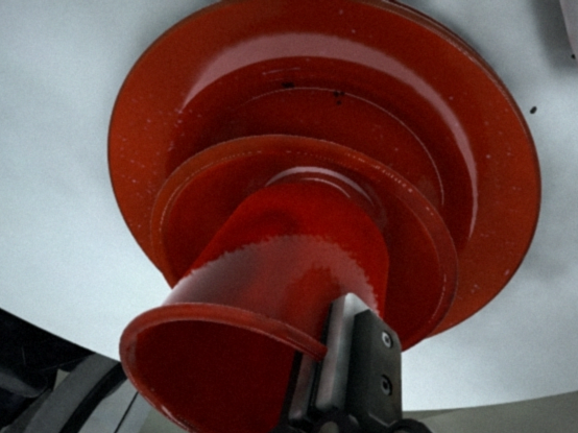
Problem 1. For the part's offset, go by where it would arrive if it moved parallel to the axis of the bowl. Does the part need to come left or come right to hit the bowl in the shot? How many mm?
Left, 2 mm
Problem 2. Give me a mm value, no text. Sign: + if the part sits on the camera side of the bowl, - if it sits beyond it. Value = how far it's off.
27
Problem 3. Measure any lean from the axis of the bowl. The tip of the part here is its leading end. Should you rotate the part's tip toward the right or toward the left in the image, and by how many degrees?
Toward the left, 4°
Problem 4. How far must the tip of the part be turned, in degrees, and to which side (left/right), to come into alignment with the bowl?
4 degrees, left
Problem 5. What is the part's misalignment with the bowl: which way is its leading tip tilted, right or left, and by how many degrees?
Right, 4 degrees
